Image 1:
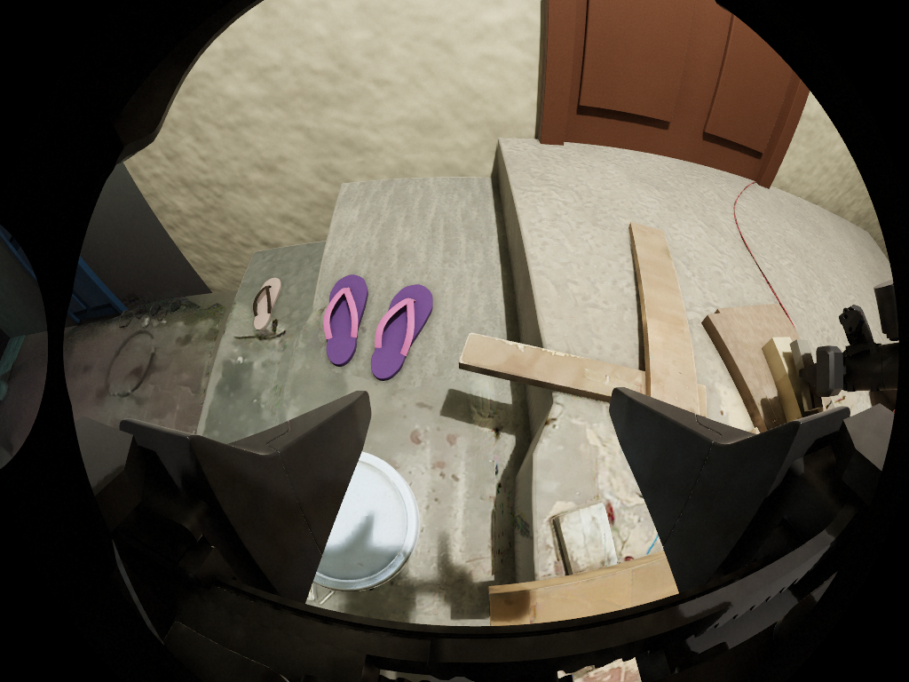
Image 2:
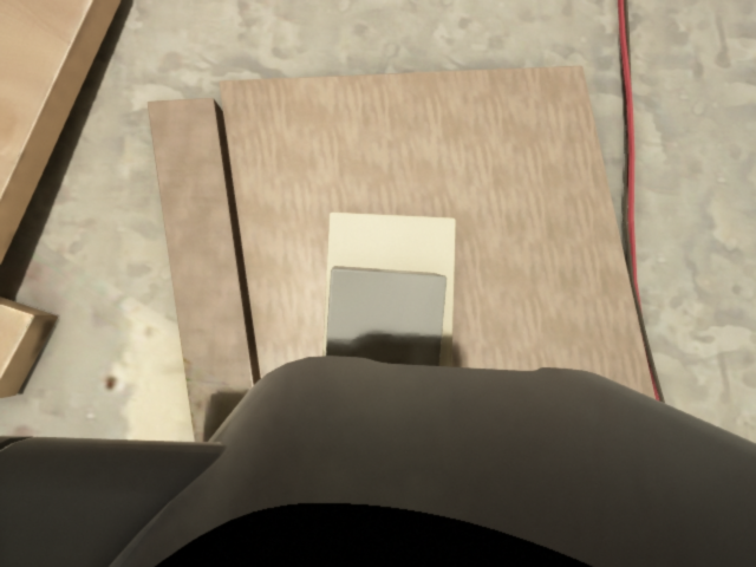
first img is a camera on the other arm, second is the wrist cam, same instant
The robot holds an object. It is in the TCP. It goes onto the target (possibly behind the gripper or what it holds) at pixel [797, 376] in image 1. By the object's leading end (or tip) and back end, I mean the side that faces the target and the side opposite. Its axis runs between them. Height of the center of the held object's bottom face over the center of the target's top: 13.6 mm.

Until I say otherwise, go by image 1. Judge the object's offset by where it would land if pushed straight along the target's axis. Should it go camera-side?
No.

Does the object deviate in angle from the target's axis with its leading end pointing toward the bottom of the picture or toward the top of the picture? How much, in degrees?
10° up

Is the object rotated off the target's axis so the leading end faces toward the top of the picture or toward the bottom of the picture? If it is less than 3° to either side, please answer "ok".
Up

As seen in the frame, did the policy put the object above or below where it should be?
Below

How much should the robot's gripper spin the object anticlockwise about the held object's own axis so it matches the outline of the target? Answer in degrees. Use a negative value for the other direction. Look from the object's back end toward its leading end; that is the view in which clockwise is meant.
1

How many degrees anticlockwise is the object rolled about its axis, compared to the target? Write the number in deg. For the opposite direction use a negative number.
-1
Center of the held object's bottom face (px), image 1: (803, 376)
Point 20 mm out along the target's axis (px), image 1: (805, 370)
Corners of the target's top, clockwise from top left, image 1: (772, 336), (790, 336), (820, 416), (803, 422)
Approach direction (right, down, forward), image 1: [0.06, 0.54, 0.84]
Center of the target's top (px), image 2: (386, 376)
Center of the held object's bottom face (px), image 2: (374, 400)
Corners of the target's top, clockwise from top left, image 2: (328, 210), (457, 216), (448, 553), (311, 549)
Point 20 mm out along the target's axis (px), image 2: (389, 385)
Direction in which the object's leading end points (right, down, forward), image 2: [-0.09, -0.10, 0.99]
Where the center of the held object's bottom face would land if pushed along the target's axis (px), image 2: (374, 393)
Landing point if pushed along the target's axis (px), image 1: (797, 380)
